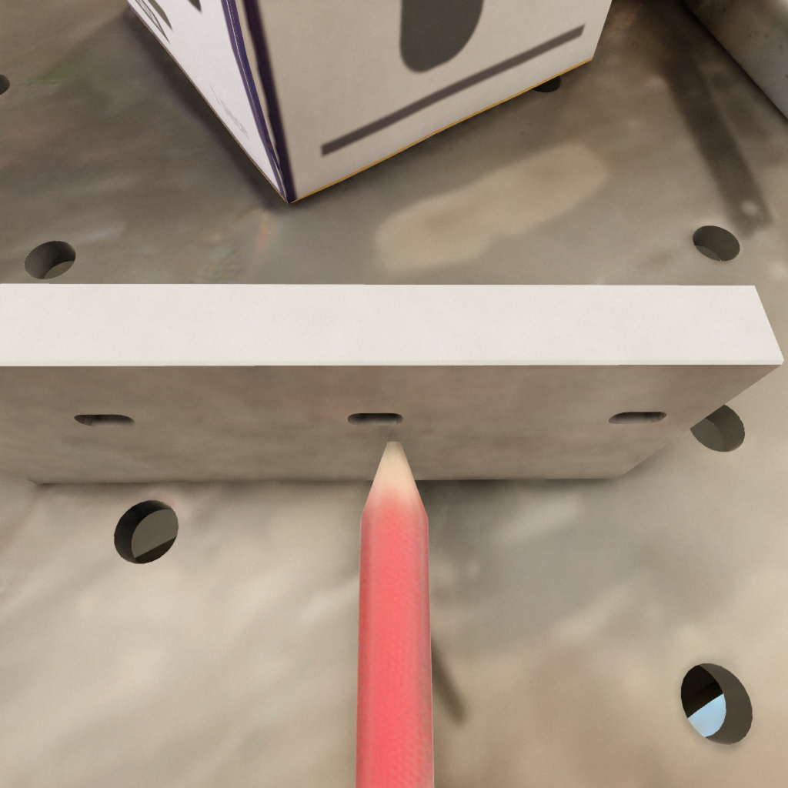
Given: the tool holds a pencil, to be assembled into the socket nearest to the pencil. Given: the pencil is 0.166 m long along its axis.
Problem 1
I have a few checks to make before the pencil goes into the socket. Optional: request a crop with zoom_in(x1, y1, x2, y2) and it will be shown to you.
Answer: zoom_in(260, 390, 500, 630)
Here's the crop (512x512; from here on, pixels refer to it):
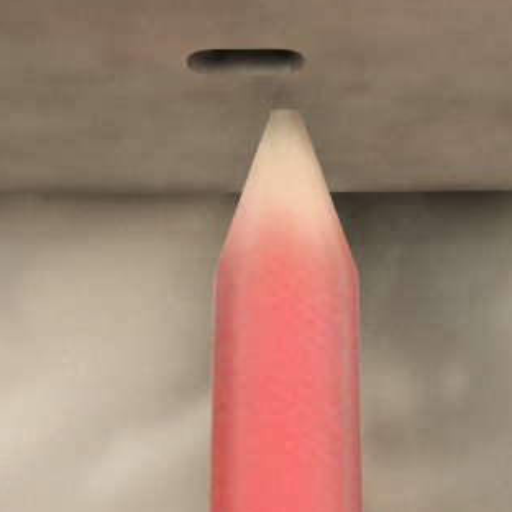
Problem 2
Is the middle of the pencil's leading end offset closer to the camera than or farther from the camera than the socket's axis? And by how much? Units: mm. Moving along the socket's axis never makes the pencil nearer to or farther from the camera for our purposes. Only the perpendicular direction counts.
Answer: farther, 4.6 mm
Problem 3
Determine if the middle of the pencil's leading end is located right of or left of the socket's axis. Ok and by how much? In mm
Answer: right, 3.6 mm
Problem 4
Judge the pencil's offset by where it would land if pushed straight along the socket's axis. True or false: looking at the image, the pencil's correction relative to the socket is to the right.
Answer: False
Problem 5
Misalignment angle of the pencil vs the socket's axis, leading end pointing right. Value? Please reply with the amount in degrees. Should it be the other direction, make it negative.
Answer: +1
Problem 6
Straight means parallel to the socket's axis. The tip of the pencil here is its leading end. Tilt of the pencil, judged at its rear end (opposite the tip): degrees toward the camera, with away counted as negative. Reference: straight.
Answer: -7°
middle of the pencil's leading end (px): [285, 111]
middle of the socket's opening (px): [245, 62]
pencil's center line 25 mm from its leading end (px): [286, 394]
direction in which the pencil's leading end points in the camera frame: [0.00, -0.94, 0.33]
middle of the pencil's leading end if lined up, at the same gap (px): [245, 93]
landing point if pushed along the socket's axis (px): [285, 81]
